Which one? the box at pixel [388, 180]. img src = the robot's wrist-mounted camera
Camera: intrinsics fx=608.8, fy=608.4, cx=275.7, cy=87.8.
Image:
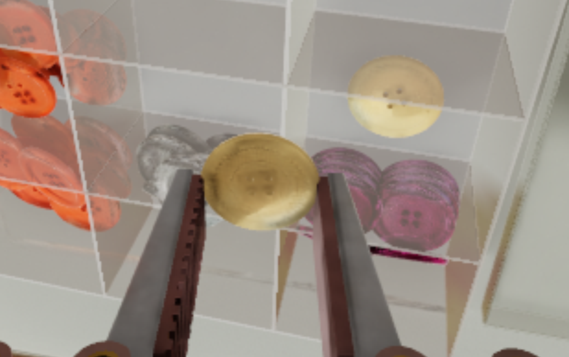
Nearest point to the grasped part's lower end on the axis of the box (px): [386, 200]
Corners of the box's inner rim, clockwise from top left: [286, 88], [523, 121], [479, 262], [279, 226]

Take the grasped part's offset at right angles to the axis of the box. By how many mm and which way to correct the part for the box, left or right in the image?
31.7 mm right

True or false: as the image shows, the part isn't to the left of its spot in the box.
False

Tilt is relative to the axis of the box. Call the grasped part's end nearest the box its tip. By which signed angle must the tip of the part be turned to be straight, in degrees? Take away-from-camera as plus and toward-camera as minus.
-4.2°
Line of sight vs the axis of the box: 40.3°
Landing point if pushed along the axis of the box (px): [267, 160]
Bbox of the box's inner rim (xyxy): [279, 88, 523, 262]
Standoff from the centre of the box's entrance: 7.6 mm

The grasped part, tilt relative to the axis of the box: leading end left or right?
Left

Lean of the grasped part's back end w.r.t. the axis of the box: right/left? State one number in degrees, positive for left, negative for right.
-8.7
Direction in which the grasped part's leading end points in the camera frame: [0.05, -0.49, 0.87]
